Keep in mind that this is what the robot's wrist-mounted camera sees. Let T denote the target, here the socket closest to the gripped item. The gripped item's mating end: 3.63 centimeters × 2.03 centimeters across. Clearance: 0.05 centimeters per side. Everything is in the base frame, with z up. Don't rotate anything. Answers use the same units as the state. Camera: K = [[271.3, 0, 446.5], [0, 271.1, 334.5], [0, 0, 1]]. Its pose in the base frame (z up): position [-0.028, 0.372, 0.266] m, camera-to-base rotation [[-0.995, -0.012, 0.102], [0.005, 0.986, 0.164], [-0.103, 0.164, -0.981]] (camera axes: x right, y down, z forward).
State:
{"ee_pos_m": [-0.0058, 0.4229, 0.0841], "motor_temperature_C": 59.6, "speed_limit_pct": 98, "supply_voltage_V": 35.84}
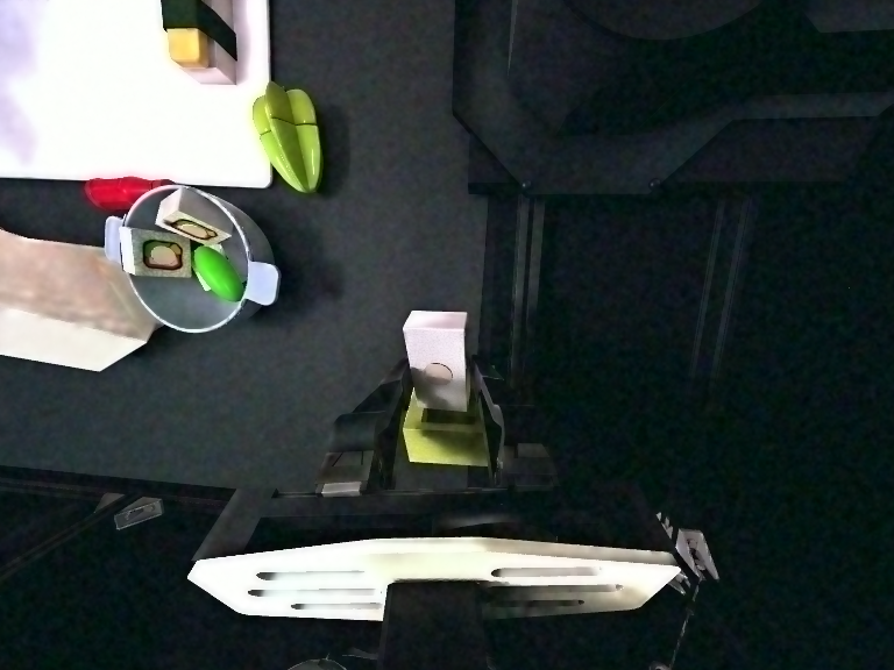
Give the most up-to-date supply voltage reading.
35.84 V

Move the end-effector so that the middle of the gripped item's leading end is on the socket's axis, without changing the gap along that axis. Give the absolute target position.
[-0.0099, 0.4269, 0.0927]

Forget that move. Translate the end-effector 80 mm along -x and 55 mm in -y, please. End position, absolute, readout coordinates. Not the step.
[-0.0858, 0.3679, 0.0841]
